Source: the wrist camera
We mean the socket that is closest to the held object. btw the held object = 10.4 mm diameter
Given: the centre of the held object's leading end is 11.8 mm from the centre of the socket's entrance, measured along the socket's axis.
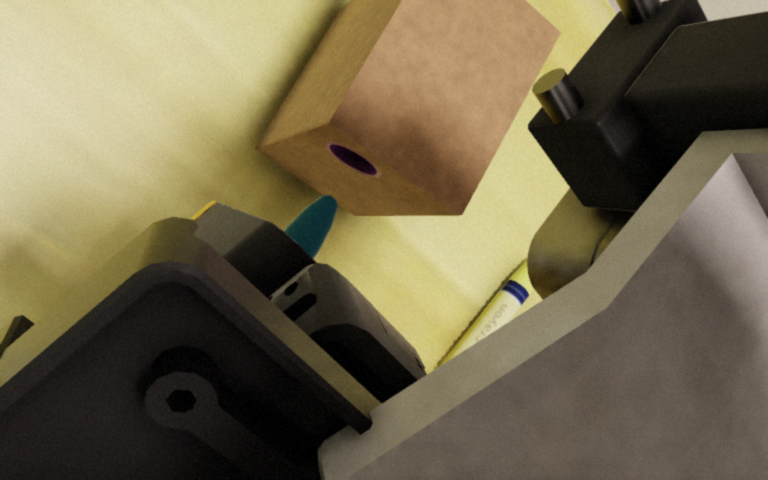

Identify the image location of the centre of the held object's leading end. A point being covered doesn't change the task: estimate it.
(331, 199)
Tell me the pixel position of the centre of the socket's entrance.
(353, 159)
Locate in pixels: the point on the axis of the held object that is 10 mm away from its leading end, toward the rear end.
(309, 229)
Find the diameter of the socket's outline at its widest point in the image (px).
54 px
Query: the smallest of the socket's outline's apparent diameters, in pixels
14 px
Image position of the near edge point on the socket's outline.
(356, 153)
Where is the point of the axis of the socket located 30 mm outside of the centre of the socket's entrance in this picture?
(294, 260)
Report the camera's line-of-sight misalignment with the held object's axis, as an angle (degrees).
67 deg
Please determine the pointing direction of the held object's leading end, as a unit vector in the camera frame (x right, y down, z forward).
[0.52, -0.77, 0.38]
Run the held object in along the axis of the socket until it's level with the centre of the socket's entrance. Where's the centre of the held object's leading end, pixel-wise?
(354, 160)
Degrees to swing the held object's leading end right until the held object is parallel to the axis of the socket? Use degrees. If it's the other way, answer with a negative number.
-5
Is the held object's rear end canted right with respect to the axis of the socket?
No
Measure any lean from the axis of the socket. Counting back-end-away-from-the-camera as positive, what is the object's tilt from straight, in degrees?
-12 degrees
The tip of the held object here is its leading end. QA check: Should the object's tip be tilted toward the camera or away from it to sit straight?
The tip should be tilted 12° toward the camera.
